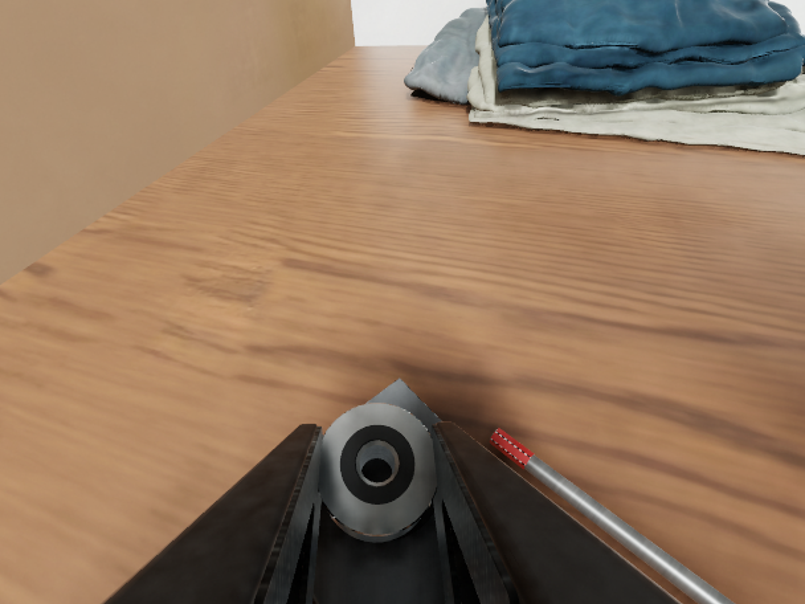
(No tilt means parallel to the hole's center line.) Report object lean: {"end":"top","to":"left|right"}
{"end":"top","to":"right"}
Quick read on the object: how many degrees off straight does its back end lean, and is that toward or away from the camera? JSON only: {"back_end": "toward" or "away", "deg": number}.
{"back_end": "toward", "deg": 6}
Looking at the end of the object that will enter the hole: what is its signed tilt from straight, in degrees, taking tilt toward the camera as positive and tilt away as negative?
-6°
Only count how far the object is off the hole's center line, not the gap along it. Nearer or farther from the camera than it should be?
nearer
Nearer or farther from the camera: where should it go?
farther
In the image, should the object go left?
No
